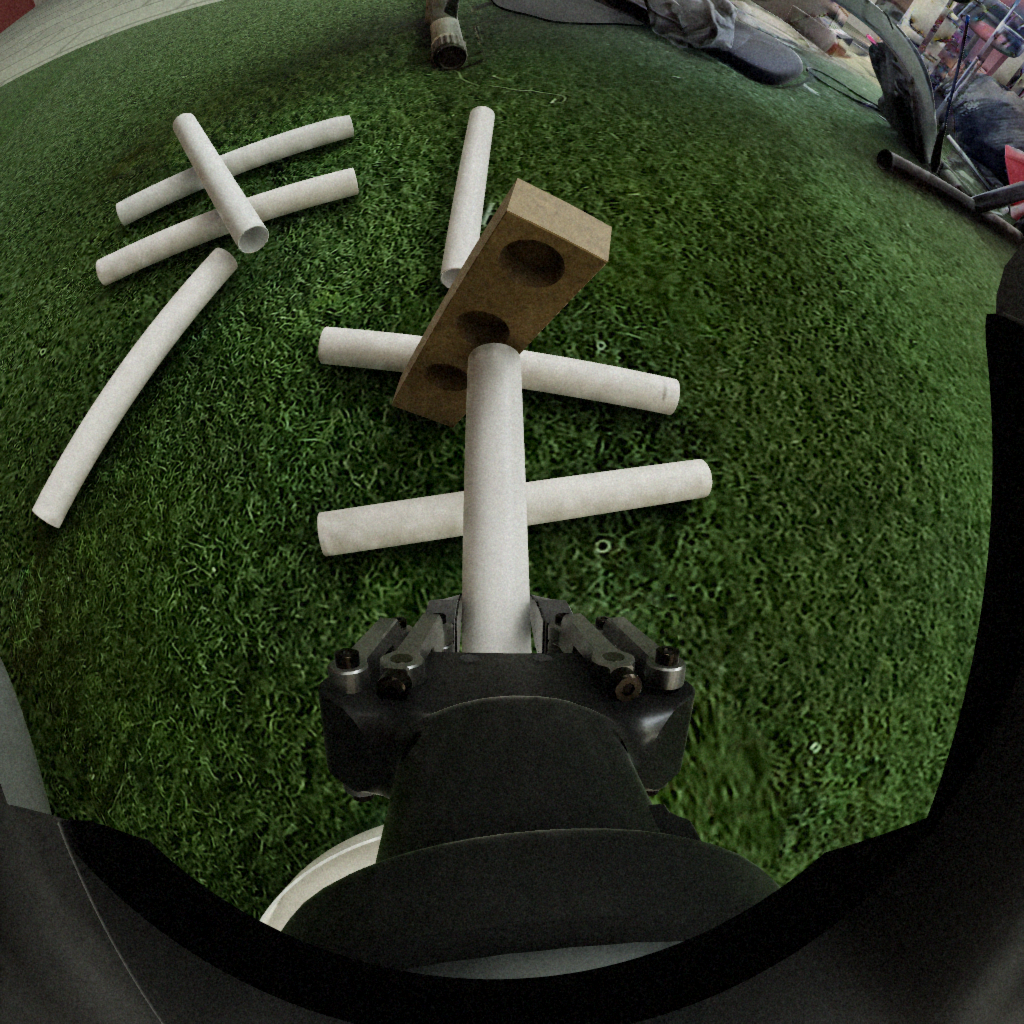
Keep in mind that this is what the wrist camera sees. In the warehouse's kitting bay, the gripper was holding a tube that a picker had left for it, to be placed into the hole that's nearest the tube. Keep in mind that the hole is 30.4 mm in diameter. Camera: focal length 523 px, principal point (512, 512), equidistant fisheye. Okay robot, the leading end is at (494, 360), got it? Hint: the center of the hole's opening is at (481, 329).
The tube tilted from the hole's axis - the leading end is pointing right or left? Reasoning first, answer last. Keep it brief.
Leading end at (494, 360)
50 mm back along its center line: (494, 433)
If it were straight, that would be at (475, 437)
The difference has a component of 17.3 px right
At about 1.95 px/mm, that's 17.3 / 1.95 = 8.9 mm
Its rear end leans asin(8.9 / 50) = 10° that way, so its leading end points left
=> Left
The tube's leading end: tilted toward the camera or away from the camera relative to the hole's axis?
Away
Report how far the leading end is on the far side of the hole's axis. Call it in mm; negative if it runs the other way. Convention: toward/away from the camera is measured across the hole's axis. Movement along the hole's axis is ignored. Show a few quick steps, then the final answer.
Leading end at (494, 360), hole at (481, 329)
Gap along the axis ≈ 5.9 mm
Pushed straight in, it lands at (496, 352)
Its miss has a component of 18.4 px away from the camera
Scale that way ≈ 1.07 px/mm
Offset = 18.4 / 1.07 = 17.2 mm
=> 17.2
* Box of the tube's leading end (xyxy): [467, 342, 520, 377]
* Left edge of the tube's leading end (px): (468, 357)
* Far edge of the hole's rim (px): (478, 345)
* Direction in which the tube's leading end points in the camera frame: [-0.02, -0.90, 0.43]
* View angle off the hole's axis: 52°
